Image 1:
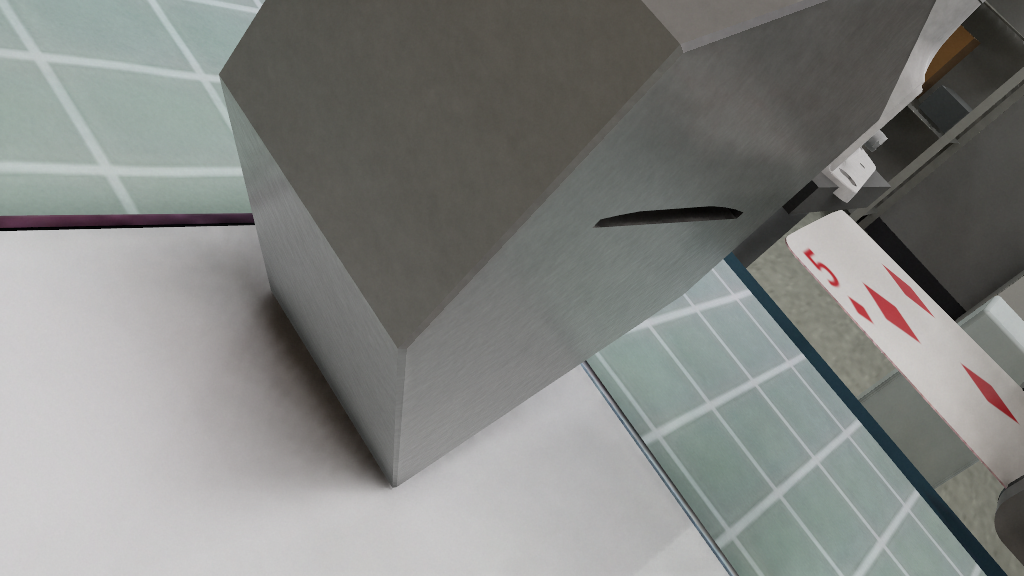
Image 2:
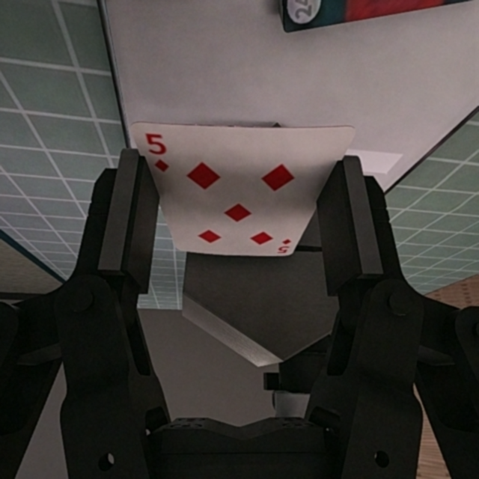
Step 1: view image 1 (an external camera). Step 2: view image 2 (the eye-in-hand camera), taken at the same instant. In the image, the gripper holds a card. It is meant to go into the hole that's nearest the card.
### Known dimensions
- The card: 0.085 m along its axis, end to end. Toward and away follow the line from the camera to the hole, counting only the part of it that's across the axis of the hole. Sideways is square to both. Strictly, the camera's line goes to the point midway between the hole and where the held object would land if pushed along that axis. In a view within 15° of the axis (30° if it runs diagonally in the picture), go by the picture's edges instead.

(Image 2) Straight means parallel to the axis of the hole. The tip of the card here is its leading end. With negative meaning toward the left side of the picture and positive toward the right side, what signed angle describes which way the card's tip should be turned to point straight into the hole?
-5°
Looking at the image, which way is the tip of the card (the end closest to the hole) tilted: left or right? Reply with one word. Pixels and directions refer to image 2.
right
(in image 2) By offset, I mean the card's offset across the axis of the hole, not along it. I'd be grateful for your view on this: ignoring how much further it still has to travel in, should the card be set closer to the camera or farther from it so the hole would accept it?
farther
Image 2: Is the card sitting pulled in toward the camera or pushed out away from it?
Pulled in toward the camera, 22 mm.
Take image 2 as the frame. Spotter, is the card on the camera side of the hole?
Yes
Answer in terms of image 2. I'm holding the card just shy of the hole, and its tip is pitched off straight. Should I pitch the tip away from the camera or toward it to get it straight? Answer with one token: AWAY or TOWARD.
TOWARD
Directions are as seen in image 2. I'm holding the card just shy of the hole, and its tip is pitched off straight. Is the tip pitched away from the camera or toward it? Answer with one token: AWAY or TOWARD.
AWAY
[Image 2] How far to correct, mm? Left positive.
-19 mm
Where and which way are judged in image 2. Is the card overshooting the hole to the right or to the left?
left
